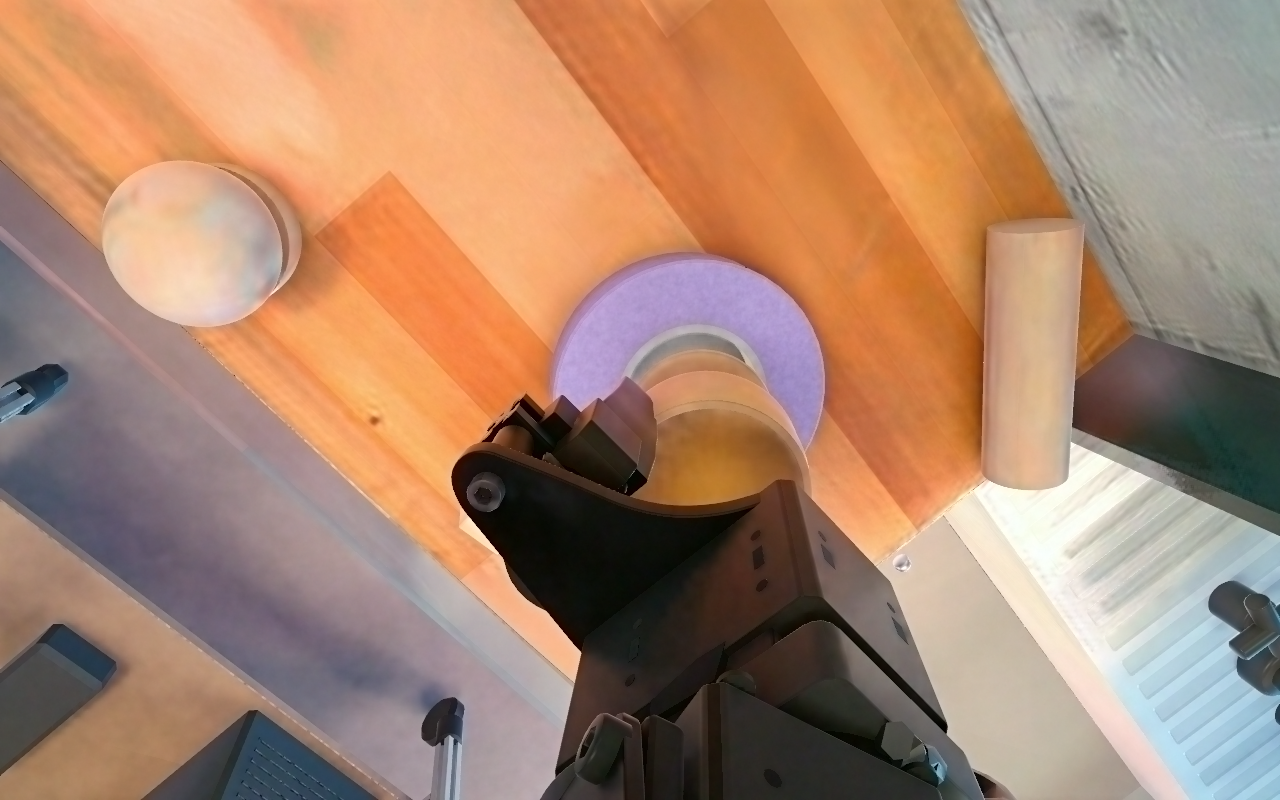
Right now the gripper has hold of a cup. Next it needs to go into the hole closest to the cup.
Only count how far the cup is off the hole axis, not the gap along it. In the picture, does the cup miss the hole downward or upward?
It misses upward in the picture.
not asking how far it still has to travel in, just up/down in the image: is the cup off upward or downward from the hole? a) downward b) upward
b
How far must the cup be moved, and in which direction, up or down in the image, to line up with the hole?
2 mm down
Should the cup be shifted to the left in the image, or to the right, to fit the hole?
It should be shifted to the right.
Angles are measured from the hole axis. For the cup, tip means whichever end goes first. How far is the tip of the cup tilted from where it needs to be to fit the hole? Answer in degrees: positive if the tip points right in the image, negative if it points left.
+12°
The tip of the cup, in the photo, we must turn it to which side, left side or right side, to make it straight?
left
